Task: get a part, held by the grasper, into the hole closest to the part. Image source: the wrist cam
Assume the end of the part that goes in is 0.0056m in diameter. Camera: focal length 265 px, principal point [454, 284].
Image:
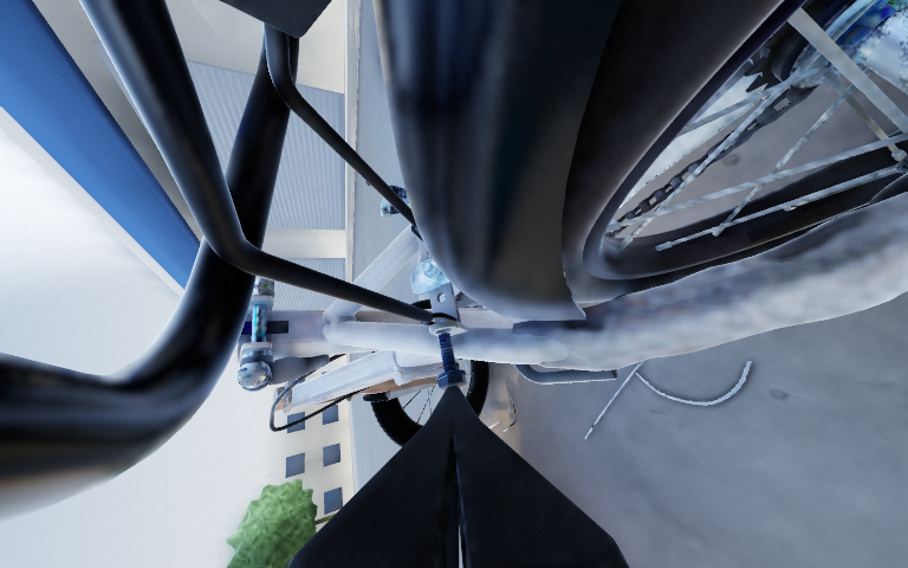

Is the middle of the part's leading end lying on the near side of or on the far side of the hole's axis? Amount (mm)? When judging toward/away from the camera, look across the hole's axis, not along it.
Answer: 0 mm

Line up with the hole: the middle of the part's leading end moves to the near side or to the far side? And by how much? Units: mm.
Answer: 0 mm

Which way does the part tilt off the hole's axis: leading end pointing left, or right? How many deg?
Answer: 1° right

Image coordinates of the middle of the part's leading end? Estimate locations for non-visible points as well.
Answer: [444, 335]

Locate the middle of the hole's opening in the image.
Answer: [443, 330]

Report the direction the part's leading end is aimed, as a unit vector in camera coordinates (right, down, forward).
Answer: [-0.19, -0.83, 0.53]

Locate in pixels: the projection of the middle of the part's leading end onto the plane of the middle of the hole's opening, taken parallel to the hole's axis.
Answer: [443, 330]

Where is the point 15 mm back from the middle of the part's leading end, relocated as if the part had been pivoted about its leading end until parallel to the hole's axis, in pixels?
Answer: [451, 370]

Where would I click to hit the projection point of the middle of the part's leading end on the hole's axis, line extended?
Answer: [444, 335]

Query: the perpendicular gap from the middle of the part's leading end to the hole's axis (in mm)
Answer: 1
